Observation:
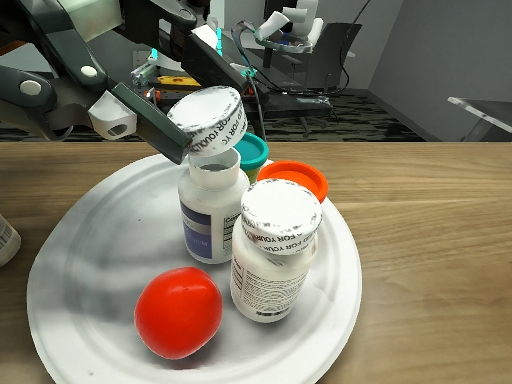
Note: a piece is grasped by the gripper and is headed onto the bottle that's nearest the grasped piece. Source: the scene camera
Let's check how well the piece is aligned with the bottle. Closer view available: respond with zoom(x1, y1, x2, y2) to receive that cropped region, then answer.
zoom(160, 90, 270, 200)
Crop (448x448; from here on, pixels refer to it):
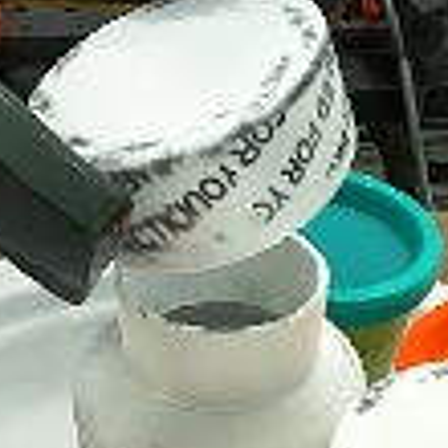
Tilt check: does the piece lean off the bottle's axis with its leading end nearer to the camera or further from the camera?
further
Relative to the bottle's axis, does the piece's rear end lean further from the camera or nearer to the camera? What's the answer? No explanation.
nearer
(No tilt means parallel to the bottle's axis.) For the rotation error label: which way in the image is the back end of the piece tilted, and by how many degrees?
Left, 21°
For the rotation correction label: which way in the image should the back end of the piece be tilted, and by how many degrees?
Right, 21°
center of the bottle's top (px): [221, 269]
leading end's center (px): [222, 180]
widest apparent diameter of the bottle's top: 217 px
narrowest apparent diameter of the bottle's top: 121 px
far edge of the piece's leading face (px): [216, 106]
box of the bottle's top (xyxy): [111, 214, 327, 335]
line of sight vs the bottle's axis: 56°
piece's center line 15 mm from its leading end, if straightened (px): [221, 71]
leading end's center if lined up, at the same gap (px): [221, 180]
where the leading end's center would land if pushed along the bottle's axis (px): [223, 269]
